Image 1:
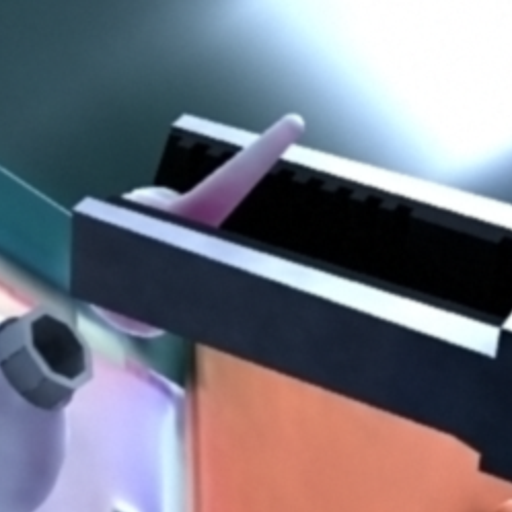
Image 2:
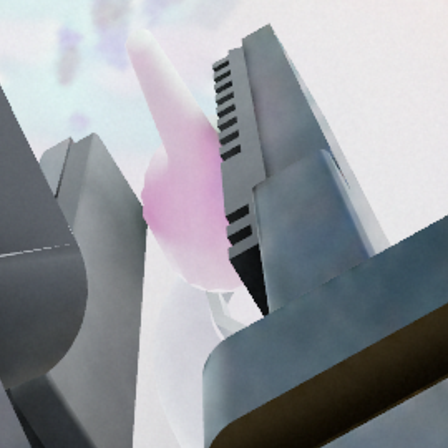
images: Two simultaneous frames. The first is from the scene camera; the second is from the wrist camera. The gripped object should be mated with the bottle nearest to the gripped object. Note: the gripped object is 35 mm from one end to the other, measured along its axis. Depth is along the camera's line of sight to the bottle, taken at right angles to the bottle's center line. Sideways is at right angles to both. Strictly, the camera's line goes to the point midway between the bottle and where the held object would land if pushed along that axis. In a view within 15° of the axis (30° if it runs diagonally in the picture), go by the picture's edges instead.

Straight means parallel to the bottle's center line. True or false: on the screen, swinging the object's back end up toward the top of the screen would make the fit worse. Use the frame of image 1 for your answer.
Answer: True

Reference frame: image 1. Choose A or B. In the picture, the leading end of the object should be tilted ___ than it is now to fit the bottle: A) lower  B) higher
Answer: B

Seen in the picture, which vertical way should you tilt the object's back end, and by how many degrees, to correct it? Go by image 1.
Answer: Down, 7°

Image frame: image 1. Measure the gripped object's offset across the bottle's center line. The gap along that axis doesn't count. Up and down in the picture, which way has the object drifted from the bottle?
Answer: Up

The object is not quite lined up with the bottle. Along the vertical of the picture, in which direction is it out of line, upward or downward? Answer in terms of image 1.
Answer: Upward

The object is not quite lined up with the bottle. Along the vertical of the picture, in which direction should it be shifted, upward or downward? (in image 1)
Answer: Downward

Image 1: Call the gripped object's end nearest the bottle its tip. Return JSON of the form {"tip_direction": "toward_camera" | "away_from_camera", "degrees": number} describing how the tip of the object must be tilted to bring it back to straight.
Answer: {"tip_direction": "toward_camera", "degrees": 2}

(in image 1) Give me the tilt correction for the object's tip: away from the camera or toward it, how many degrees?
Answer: Toward the camera, 2°
